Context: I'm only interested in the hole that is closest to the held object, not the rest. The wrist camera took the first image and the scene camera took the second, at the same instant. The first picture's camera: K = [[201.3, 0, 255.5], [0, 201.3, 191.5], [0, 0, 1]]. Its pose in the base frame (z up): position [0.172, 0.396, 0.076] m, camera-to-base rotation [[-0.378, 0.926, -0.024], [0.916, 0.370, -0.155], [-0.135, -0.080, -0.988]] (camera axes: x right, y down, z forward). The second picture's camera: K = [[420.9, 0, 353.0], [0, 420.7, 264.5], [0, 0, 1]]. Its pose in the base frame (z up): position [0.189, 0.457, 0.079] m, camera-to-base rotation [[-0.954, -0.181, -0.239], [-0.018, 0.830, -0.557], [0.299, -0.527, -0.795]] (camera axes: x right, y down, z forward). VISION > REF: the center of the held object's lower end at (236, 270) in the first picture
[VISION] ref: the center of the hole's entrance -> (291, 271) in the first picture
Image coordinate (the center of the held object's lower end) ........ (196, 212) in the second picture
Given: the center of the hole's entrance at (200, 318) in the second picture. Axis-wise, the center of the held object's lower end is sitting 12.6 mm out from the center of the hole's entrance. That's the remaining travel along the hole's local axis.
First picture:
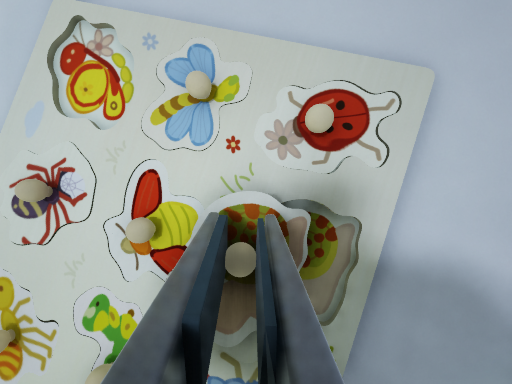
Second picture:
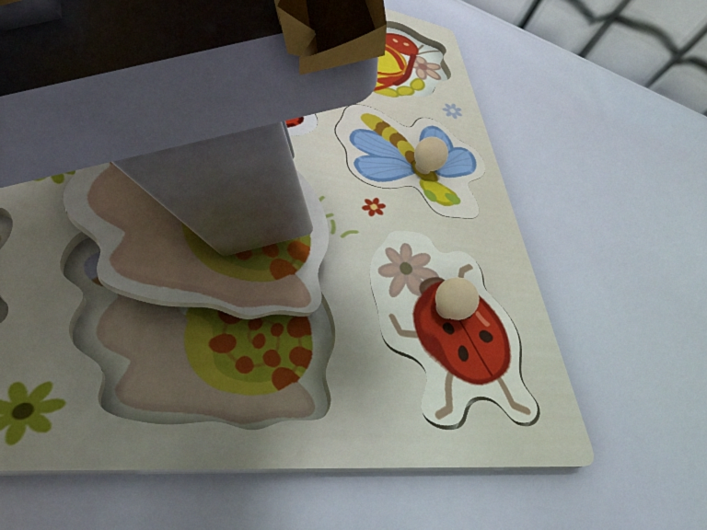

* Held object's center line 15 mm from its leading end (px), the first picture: (235, 280)
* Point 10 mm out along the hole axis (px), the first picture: (292, 278)
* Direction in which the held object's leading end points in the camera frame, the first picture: [-0.05, 0.15, 0.99]
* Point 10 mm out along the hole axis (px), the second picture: (200, 299)
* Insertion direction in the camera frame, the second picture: [-0.30, 0.53, 0.80]
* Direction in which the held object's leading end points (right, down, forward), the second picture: [-0.42, 0.37, 0.83]
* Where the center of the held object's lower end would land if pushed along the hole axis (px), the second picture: (196, 241)
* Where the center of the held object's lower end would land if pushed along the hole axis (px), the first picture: (242, 262)
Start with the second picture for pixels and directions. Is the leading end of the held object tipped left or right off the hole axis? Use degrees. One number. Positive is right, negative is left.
-6
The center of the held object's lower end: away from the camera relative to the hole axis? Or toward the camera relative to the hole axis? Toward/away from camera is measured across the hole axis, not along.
Away
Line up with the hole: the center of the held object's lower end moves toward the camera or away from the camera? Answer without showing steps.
Toward
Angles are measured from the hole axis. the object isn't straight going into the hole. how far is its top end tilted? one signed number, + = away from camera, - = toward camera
-10°
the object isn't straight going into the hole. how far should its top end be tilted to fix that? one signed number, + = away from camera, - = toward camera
+10°
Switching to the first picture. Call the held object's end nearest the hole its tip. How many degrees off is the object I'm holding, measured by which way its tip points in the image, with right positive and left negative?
-9°
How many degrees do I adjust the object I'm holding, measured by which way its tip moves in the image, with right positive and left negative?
9°
